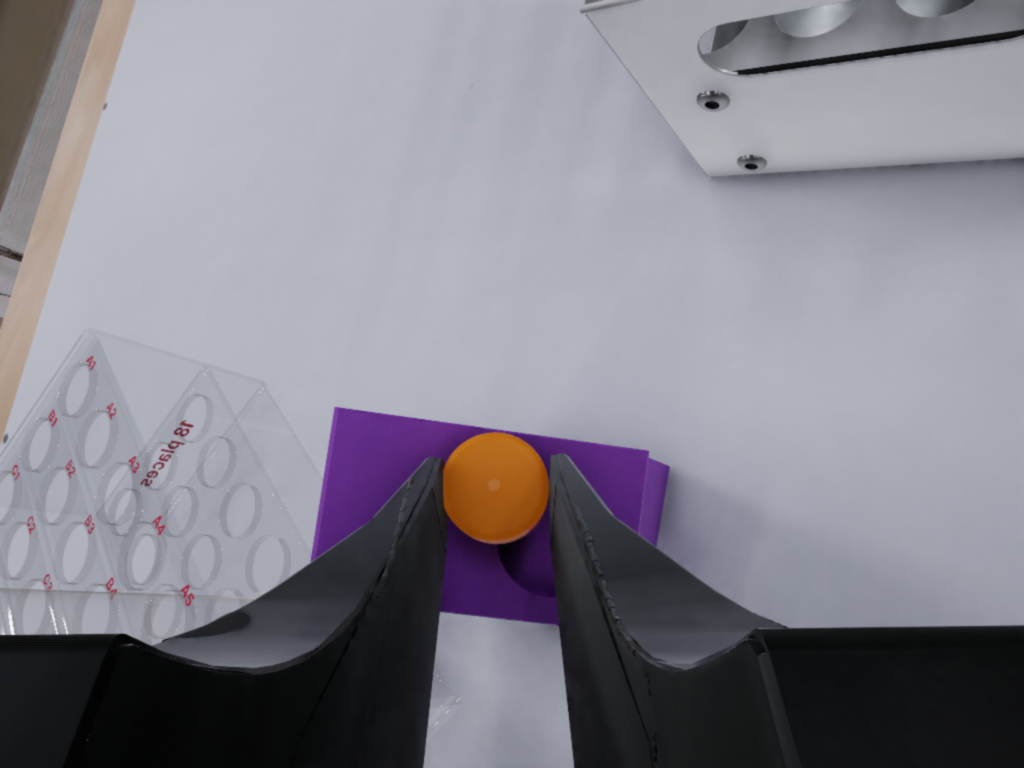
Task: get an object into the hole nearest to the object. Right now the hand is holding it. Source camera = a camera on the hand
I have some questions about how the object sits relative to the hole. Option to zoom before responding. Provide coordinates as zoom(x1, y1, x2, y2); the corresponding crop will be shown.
zoom(300, 320, 650, 670)
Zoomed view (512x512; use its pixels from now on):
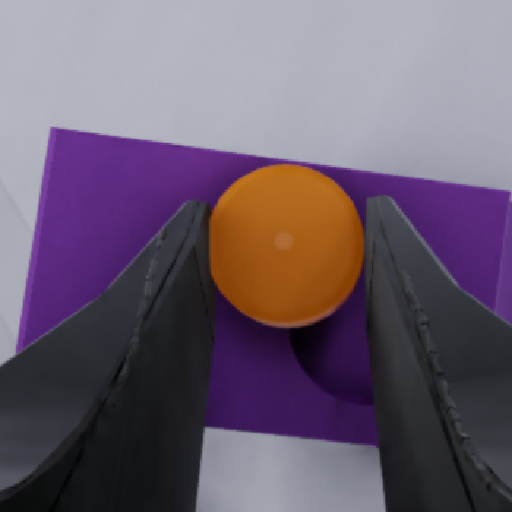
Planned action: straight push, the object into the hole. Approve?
No. Swing the object's back end 8° right and 11° down in the image, pivoting on its leading end. Shift the object 12.2 mm right and 10.3 mm down in the image. Then slide it straight in.
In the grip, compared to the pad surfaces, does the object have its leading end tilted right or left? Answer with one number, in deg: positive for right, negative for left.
1
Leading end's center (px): x=288, y=250
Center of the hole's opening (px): x=371, y=321
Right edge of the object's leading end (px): x=363, y=249
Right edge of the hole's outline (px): x=453, y=319
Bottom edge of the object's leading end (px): x=287, y=328
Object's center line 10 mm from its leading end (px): x=284, y=242
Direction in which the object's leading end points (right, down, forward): [0.03, 0.25, 0.97]
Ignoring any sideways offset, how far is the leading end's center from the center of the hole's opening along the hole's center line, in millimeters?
Can't tell exactly from nearly end-on: probably 0 to 13 mm. A side view would settle it.
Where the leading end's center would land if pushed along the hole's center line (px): x=286, y=249
